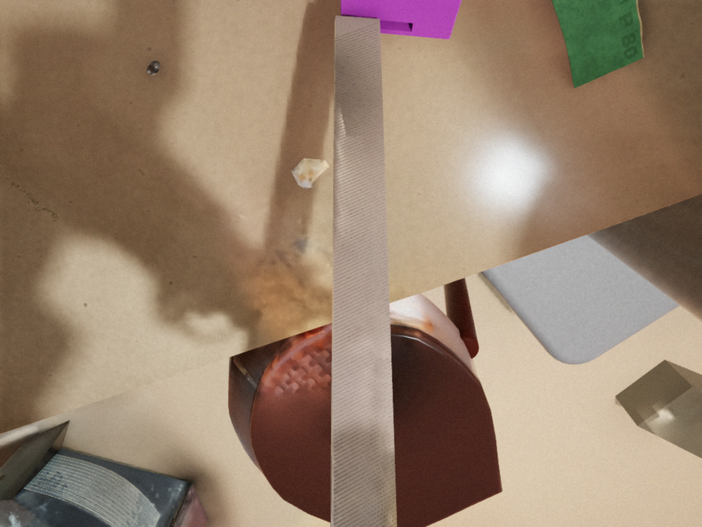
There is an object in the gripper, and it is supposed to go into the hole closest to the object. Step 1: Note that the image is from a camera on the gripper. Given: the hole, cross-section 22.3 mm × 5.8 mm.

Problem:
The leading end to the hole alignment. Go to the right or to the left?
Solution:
right

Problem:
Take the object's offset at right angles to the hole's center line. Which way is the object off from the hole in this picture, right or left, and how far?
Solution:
Left, 13.9 mm

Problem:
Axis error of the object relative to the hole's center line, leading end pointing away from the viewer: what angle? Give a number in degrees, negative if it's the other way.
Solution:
-1.1

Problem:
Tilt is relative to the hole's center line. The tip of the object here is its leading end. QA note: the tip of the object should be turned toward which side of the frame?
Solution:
Right

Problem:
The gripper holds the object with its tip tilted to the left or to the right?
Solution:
The tip is tilted to the left.

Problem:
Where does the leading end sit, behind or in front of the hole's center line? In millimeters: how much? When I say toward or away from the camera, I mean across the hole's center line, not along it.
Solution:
5.6 mm in front

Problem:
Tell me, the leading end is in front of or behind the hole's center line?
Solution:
in front

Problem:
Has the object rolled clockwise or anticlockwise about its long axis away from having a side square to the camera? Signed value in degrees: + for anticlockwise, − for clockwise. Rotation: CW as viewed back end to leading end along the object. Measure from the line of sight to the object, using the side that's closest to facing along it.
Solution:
-10.9

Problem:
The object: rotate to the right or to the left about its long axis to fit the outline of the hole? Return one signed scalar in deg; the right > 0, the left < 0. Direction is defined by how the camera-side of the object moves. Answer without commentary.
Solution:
-9.7

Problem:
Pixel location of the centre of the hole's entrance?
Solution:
x=387, y=25

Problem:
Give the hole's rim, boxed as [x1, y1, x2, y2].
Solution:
[363, 18, 412, 31]

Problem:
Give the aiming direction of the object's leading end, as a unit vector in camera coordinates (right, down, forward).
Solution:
[0.00, -0.98, 0.20]

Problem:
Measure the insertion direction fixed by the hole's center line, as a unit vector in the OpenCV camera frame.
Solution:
[0.10, -0.97, 0.22]

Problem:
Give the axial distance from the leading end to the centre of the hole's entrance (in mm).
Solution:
2.8

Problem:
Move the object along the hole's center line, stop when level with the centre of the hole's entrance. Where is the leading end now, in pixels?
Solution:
x=357, y=13
